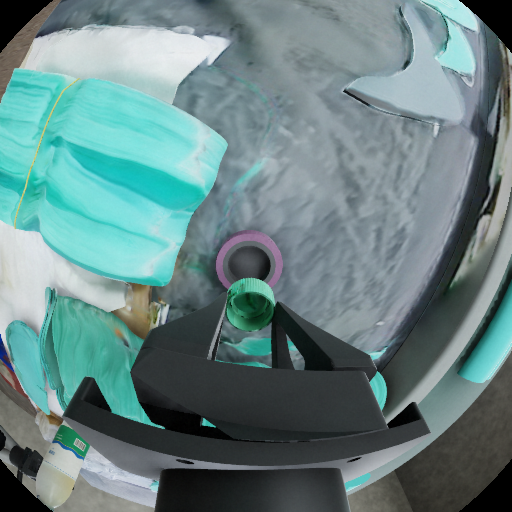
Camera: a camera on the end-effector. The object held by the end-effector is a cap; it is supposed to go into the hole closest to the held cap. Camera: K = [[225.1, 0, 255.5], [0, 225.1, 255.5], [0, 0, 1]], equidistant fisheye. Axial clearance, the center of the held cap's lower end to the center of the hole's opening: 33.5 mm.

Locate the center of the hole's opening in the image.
[249, 266]
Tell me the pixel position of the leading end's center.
[249, 297]
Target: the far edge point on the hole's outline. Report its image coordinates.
[251, 285]
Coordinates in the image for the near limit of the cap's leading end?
[247, 277]
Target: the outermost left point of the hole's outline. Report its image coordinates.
[227, 268]
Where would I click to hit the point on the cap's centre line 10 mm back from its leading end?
[250, 306]
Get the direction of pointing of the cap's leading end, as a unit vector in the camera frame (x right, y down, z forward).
[-0.04, -0.37, 0.93]
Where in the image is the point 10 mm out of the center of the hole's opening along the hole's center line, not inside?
[249, 271]
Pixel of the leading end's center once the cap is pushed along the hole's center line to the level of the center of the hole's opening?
[248, 278]
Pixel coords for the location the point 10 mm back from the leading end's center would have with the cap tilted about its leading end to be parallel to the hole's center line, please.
[250, 305]
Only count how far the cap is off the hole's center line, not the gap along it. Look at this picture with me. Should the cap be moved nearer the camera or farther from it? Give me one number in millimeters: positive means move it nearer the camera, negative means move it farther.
+9.9 mm
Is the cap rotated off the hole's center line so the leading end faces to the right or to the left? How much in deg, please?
Right, 2°
